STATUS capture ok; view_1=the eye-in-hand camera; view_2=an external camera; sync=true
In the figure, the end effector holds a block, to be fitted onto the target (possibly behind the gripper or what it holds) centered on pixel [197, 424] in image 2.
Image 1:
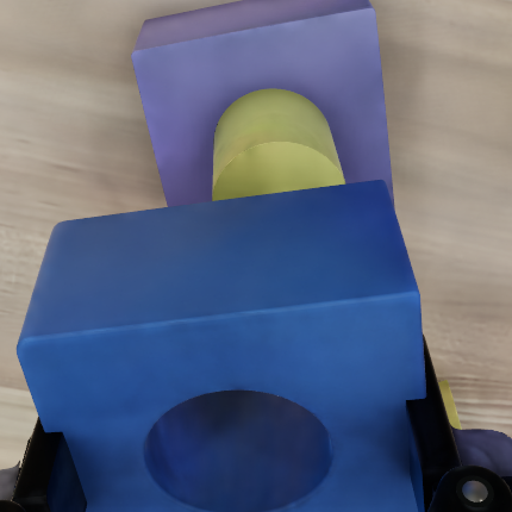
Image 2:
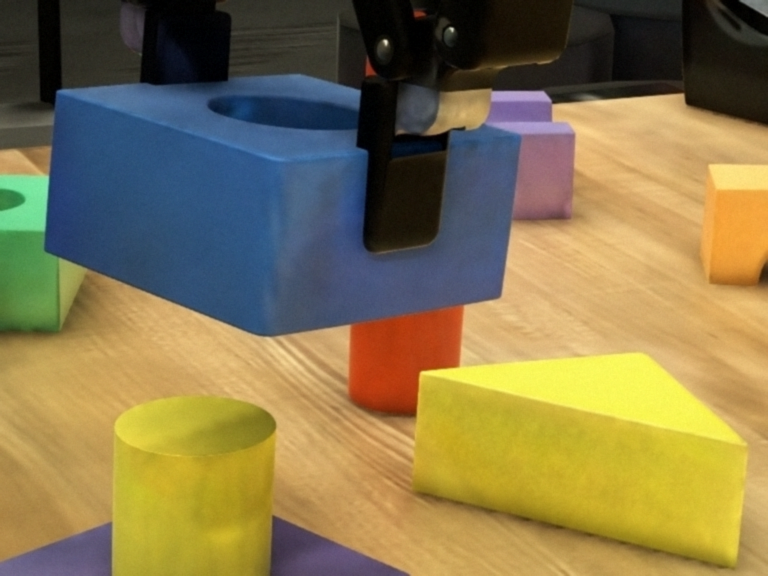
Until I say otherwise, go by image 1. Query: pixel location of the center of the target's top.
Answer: (279,205)
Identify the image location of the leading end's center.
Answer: (238,328)
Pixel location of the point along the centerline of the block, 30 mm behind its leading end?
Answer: (239,426)
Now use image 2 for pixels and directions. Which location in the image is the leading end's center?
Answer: (275,275)
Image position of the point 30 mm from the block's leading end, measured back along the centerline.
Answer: (288,146)
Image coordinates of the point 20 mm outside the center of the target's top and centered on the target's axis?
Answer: (196,343)
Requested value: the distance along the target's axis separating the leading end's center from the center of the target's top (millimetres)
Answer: 37.4 mm
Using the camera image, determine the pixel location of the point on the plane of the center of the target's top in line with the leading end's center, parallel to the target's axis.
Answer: (274,427)
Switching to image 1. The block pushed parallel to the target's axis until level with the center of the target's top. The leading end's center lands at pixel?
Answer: (237,248)
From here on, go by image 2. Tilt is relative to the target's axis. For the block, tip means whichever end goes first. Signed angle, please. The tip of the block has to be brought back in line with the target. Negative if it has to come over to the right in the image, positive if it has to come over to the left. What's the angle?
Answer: -5°
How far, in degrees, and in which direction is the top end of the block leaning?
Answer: 5° to the right
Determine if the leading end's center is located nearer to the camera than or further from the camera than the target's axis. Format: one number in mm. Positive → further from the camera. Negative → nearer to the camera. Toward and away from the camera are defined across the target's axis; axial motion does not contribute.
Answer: -2.4
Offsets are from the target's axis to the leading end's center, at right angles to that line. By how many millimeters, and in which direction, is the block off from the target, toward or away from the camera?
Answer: 2.4 mm toward the camera
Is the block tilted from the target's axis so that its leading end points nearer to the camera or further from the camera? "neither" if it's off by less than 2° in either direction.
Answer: Nearer
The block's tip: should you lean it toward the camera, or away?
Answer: away
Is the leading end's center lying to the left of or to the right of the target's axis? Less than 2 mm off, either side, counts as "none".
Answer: Right
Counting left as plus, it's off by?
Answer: -18.1 mm
